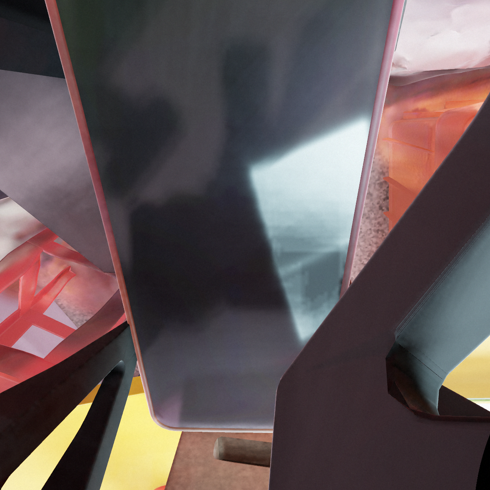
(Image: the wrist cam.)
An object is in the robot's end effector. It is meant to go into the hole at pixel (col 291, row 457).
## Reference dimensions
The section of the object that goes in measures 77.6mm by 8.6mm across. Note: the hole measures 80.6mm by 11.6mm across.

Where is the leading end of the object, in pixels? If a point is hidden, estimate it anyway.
[236, 425]
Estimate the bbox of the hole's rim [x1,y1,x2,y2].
[214, 436, 376, 480]
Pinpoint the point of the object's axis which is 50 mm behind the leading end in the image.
[234, 345]
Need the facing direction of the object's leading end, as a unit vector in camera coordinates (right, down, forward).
[0.01, 0.90, 0.43]
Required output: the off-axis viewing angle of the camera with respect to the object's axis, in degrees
31 deg
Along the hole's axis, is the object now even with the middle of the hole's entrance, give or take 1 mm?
no
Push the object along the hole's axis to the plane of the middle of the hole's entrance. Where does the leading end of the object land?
[237, 456]
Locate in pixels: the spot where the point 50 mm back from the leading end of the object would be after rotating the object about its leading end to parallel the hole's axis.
[233, 346]
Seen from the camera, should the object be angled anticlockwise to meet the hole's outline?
No
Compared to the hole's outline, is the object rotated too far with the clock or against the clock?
against
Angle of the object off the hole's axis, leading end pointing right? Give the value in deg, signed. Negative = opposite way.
0
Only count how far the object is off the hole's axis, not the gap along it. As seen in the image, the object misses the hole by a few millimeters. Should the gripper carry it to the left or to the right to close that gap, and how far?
To the right, 27.6 mm
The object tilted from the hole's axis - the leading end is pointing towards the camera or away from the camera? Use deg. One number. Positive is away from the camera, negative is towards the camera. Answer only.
-1
